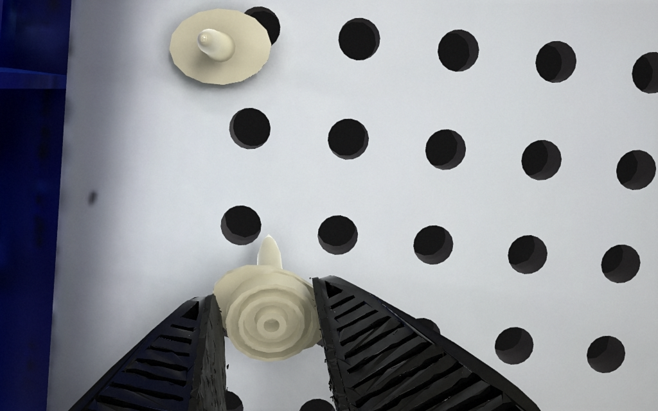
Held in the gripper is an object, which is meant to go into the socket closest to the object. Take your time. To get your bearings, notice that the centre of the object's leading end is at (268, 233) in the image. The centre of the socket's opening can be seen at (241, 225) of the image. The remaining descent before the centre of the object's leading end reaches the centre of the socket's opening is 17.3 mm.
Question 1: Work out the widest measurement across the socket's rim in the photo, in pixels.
41 px
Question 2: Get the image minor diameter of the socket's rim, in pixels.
39 px
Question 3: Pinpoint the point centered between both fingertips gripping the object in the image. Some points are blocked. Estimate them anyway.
(266, 299)
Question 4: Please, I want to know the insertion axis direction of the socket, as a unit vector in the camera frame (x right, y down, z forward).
[-0.03, -0.15, 0.99]
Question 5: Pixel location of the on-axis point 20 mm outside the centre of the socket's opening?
(234, 240)
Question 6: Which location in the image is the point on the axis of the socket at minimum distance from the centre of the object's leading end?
(235, 238)
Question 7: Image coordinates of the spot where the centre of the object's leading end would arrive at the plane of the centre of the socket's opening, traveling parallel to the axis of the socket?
(271, 221)
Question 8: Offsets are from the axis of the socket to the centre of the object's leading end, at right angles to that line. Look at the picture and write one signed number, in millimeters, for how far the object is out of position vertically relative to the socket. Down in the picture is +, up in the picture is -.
-1 mm
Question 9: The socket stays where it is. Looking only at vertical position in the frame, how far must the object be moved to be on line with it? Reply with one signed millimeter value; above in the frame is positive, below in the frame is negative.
-1 mm
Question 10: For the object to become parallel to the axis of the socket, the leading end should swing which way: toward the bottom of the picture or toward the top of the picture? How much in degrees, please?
Down, 15.4°
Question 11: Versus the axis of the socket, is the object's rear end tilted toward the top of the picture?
No
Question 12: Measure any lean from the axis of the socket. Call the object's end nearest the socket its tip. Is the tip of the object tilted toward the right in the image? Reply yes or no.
no
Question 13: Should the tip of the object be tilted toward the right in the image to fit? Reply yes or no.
yes
